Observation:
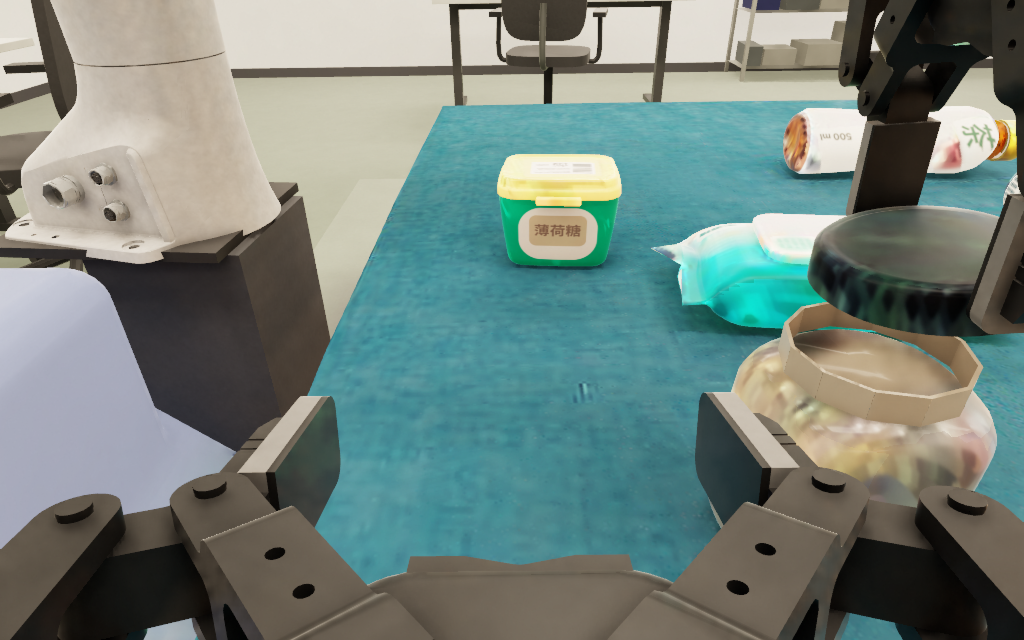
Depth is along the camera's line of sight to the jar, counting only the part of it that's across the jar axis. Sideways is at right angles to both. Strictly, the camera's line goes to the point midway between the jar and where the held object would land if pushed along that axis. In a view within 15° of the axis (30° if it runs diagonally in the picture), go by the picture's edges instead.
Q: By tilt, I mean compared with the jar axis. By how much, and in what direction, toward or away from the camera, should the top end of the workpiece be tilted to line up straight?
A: 3° away from the camera
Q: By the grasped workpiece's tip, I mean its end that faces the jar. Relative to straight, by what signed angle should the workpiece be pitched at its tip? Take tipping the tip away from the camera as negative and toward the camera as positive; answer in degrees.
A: +3°
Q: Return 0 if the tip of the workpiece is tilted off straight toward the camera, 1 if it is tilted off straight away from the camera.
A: 1
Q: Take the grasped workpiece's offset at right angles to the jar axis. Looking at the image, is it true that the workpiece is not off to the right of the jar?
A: No
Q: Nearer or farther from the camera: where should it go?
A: nearer
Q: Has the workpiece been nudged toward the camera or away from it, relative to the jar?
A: Away from it
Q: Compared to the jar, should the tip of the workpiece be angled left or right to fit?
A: Left.
